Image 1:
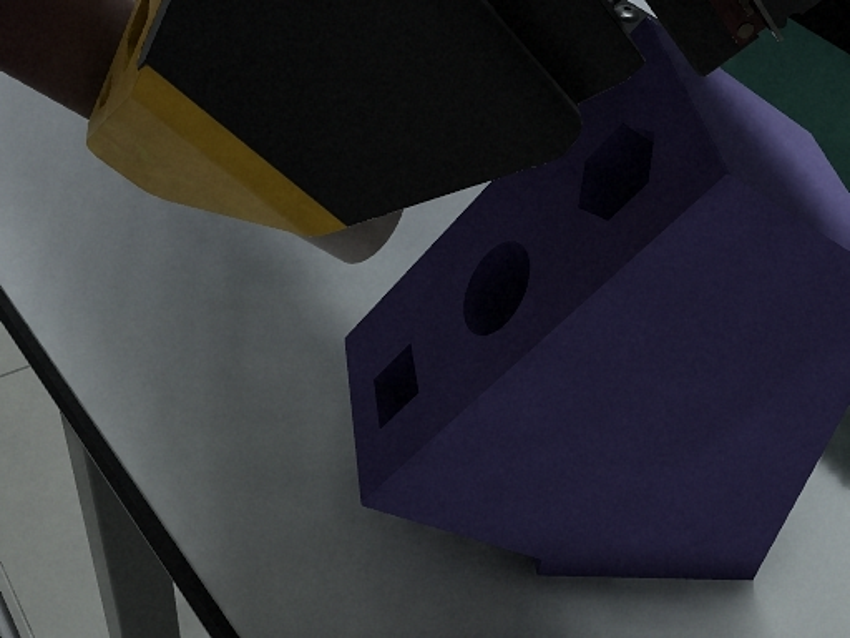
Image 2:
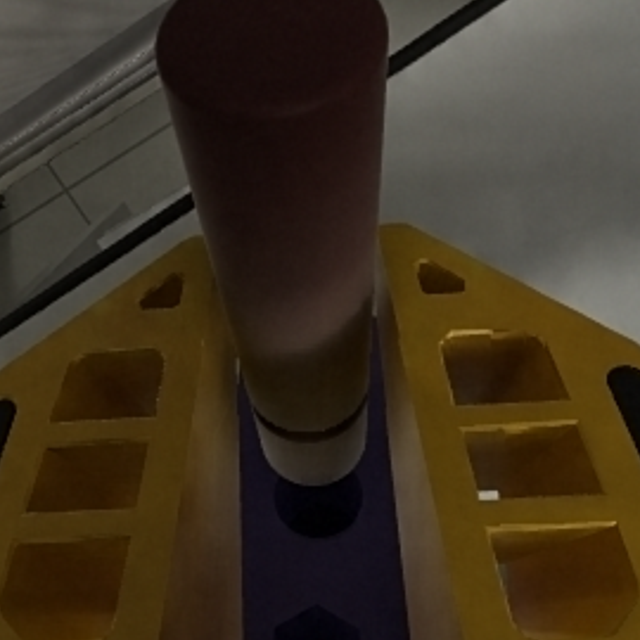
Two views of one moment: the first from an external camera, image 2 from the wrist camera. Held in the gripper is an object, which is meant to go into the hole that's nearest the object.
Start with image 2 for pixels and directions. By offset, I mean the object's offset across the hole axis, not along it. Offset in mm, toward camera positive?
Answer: 2 mm
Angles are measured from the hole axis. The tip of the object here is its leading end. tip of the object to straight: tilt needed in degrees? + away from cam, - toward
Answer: -6°
